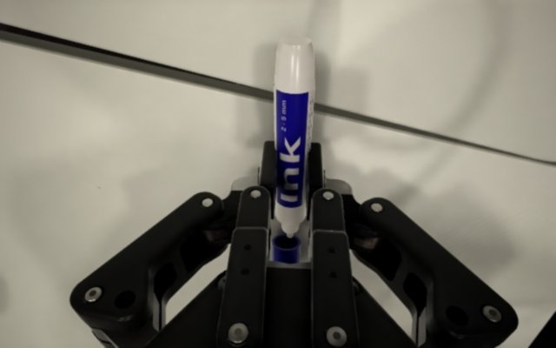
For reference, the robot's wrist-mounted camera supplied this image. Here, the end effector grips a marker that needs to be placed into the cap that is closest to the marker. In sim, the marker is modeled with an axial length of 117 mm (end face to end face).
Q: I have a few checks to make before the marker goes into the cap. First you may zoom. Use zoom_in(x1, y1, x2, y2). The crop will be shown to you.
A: zoom_in(240, 170, 340, 270)
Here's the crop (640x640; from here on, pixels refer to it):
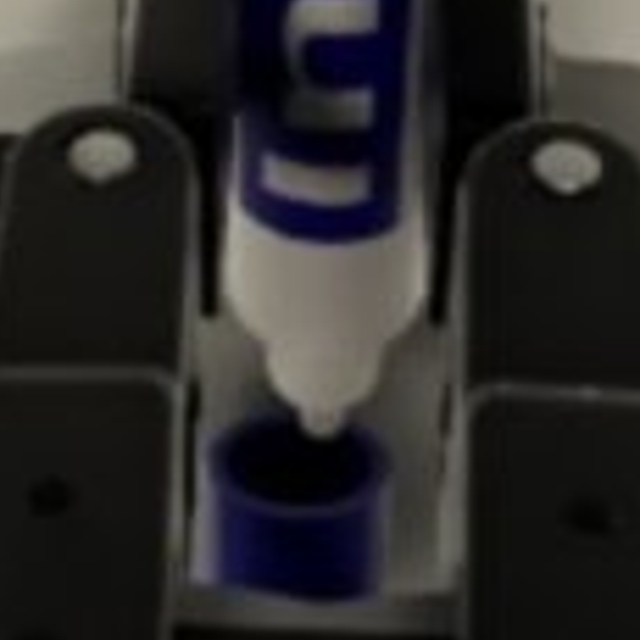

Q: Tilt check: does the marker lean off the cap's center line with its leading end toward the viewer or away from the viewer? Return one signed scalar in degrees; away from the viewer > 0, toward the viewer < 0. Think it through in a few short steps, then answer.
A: If it were straight, the marker would be seen about 56° from end-on
It's seen about 41° from end-on
Its tail end leans 56 - 41 = 15° toward the viewer, so its leading end points away from the viewer
So: 15
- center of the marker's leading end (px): [321, 420]
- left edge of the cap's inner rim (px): [223, 458]
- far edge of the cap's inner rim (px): [300, 419]
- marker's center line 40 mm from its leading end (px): [332, 109]
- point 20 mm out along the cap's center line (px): [304, 286]
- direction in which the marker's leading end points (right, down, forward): [0.00, 0.78, 0.63]
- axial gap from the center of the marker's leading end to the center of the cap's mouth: 6.6 mm
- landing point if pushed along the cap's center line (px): [319, 477]
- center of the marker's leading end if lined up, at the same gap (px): [300, 405]
